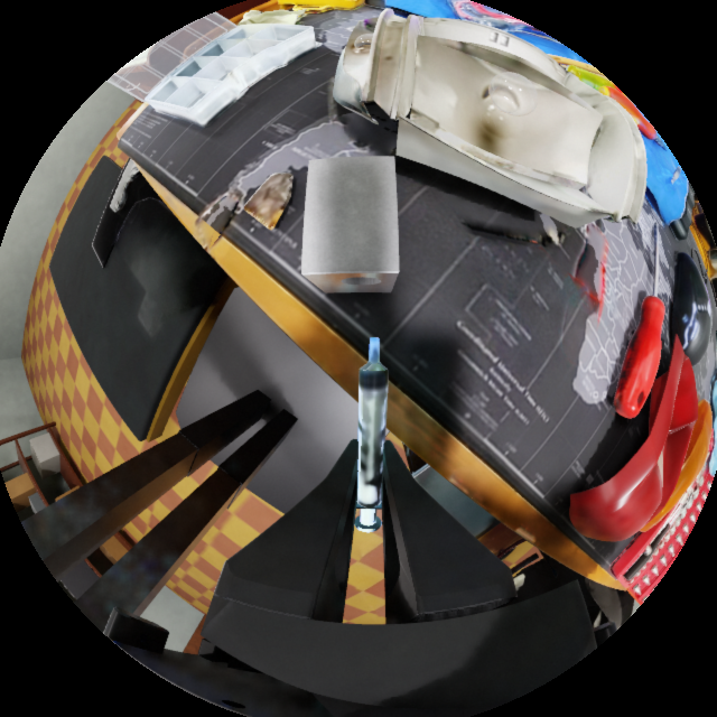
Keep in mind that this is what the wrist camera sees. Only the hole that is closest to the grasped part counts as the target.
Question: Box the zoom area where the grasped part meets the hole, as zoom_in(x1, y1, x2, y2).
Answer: zoom_in(270, 190, 480, 400)
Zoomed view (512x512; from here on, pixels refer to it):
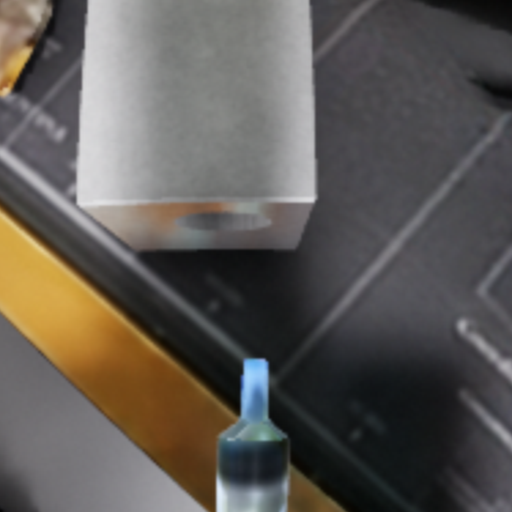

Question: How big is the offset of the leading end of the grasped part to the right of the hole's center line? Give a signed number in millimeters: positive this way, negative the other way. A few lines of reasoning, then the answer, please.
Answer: Leading end at [255, 358], hole at [222, 222]
Gap along the axis ≈ 21.4 mm
Pushed straight in, it lands at [256, 222]
Its miss has a component of 33.1 px right
Scale that way ≈ 6.43 px/mm
Offset = 33.1 / 6.43 = 5.1 mm
Answer: 5.1

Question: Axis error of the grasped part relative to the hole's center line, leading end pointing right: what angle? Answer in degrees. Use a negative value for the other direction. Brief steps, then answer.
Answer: Leading end at [255, 358]
20 mm back along its center line: [252, 486]
If it were straight, that would be at [254, 486]
The difference has a component of 1.7 px left
At about 6.33 px/mm, that's 1.7 / 6.33 = 0.3 mm
Its tail end leans asin(0.3 / 20) = 1° that way, so its leading end points right
Answer: 1

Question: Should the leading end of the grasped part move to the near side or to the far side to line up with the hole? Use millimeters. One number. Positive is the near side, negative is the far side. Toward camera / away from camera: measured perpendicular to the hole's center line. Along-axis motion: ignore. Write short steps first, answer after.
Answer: Leading end at [255, 358], hole at [222, 222]
Gap along the axis ≈ 21.4 mm
Pushed straight in, it lands at [256, 222]
Its miss has a component of 0.3 px to the near side
Scale that way ≈ 1.27 px/mm
Offset = 0.3 / 1.27 = 0.2 mm
Answer: -0.2
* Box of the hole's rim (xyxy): [173, 211, 272, 231]
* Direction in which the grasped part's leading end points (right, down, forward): [0.02, -0.99, -0.10]
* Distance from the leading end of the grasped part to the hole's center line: 5.2 mm
